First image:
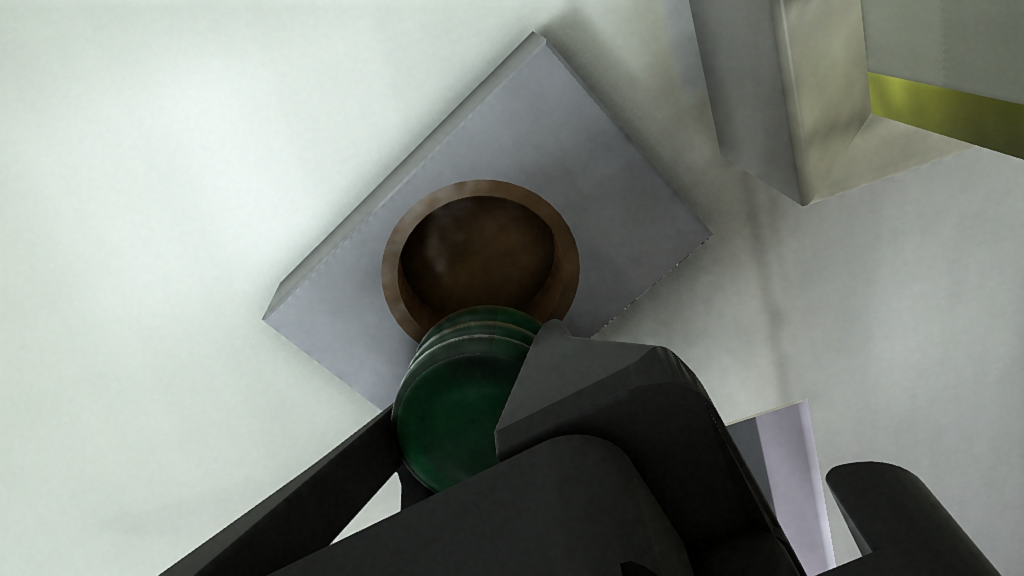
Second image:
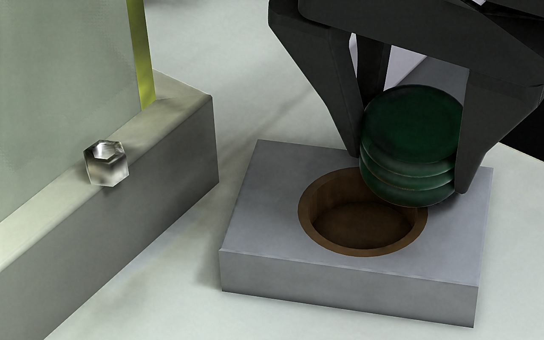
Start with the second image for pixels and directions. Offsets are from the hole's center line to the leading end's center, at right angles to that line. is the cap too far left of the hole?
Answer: no

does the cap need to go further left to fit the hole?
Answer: yes

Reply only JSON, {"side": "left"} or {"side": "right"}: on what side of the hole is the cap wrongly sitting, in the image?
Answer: {"side": "right"}

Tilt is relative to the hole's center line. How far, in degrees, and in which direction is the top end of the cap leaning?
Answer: 2° to the right

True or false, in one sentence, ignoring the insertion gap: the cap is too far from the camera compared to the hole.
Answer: True, it is too far from the camera.

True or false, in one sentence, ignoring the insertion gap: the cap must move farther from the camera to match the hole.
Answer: False, it must not move farther from the camera.

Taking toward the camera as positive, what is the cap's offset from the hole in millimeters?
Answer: -15 mm

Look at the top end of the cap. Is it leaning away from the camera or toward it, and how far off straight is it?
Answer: Toward the camera, 10 degrees
